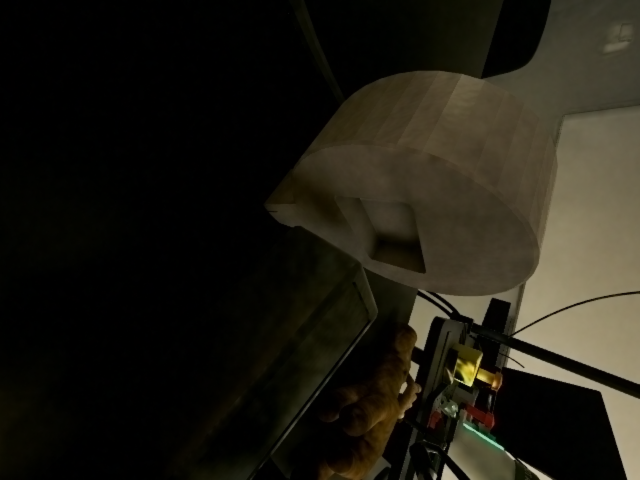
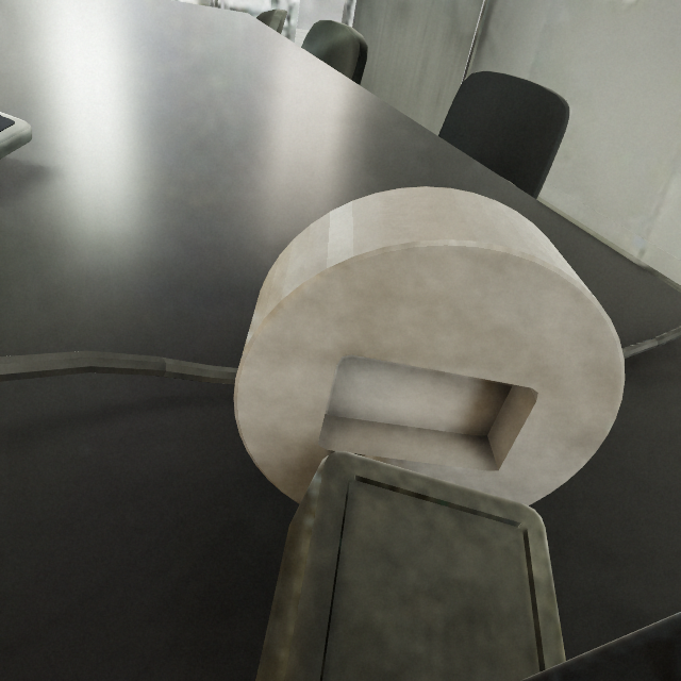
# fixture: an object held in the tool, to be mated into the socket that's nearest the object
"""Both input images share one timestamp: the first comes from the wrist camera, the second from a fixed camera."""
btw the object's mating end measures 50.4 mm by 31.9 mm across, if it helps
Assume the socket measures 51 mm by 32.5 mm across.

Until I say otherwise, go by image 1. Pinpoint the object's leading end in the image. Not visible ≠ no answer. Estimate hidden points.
(344, 271)

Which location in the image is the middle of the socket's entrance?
(384, 238)

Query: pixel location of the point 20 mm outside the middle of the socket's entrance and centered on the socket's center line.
(364, 277)

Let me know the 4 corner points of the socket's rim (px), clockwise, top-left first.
(331, 195), (411, 202), (429, 275), (369, 258)

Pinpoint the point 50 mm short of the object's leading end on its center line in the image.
(257, 374)

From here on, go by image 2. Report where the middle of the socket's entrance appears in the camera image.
(425, 418)

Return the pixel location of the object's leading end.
(412, 505)

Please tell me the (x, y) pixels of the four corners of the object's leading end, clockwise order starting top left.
(332, 443), (542, 501), (476, 556), (298, 509)

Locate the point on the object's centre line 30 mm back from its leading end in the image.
(408, 652)

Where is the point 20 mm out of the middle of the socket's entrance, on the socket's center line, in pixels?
(436, 480)

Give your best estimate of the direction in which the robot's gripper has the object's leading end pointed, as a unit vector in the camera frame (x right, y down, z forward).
[0.13, -0.68, 0.72]

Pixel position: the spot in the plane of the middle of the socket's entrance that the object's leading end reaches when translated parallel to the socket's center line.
(403, 437)

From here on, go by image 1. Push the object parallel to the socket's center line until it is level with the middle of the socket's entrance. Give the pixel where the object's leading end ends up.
(366, 230)

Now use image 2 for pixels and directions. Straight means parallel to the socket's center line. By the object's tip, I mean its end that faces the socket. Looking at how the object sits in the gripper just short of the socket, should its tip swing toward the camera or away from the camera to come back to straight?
Its tip should swing 7.5° away from the camera.

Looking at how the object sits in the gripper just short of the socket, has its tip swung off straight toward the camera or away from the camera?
Its tip has swung 7.5° toward the camera.

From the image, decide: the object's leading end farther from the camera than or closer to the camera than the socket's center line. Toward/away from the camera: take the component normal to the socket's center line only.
farther

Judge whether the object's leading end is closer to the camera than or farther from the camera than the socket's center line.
farther

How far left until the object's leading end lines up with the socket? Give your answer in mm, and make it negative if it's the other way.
-6.3

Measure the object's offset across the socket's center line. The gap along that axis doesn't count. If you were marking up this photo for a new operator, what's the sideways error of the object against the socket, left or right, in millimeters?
Left, 6.3 mm

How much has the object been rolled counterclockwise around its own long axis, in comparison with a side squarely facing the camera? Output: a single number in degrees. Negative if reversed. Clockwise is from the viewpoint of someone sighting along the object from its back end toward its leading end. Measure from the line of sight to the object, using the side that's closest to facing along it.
-21.1

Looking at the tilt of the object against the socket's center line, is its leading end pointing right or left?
right

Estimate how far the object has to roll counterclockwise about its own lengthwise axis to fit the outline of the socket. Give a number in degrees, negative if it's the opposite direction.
6.0

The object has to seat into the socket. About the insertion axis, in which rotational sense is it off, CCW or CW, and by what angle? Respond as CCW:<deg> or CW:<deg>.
CW:6.0

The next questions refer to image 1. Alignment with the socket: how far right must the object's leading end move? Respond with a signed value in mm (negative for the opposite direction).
8.5
